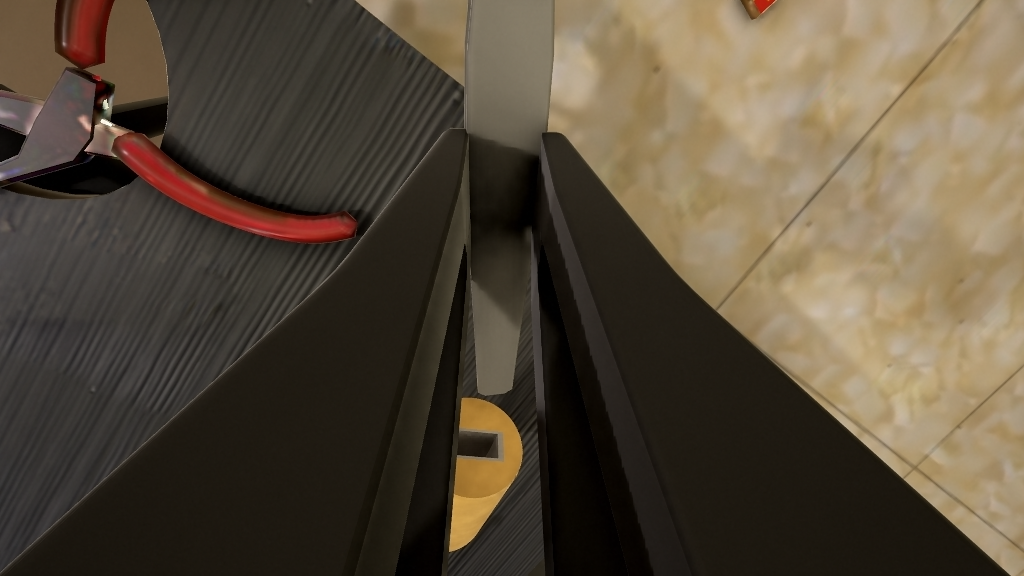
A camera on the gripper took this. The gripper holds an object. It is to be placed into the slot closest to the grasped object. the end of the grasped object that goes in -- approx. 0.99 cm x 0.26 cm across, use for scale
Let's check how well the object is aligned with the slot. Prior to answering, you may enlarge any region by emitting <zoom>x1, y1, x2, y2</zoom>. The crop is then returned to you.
<zoom>370, 300, 580, 510</zoom>
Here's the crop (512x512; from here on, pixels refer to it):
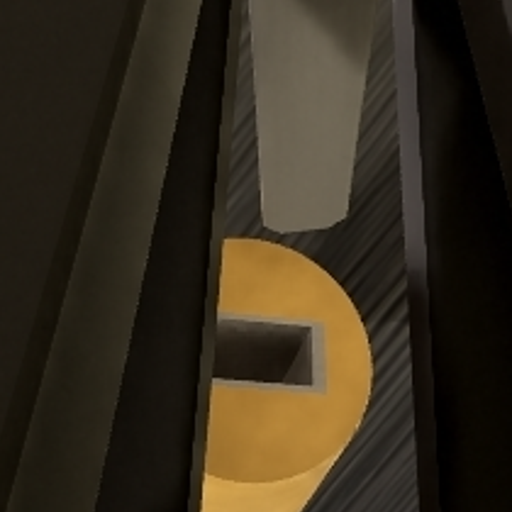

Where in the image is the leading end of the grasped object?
(303, 222)

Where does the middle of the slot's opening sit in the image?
(249, 350)

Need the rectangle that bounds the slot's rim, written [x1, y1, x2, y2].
[182, 315, 313, 386]

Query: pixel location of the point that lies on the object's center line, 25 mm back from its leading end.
(310, 46)

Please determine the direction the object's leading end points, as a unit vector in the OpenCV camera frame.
[-0.05, 0.72, 0.69]

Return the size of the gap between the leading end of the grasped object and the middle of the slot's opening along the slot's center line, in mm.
23.3 mm

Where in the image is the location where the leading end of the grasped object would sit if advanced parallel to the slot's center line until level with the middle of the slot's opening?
(251, 335)

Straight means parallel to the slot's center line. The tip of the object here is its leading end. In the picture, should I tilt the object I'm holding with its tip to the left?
Yes

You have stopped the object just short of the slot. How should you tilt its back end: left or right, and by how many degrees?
Right, 12°

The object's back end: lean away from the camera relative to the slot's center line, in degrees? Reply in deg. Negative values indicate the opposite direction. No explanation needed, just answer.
-5

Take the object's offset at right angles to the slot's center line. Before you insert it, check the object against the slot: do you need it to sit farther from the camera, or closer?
Closer

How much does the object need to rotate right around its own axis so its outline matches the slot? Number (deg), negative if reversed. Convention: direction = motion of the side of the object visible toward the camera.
-7

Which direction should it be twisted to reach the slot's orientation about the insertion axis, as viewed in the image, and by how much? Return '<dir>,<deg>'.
clockwise,7

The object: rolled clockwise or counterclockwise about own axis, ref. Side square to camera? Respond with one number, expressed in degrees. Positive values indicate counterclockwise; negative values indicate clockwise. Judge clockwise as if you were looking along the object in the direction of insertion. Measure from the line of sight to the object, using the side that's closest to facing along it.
10
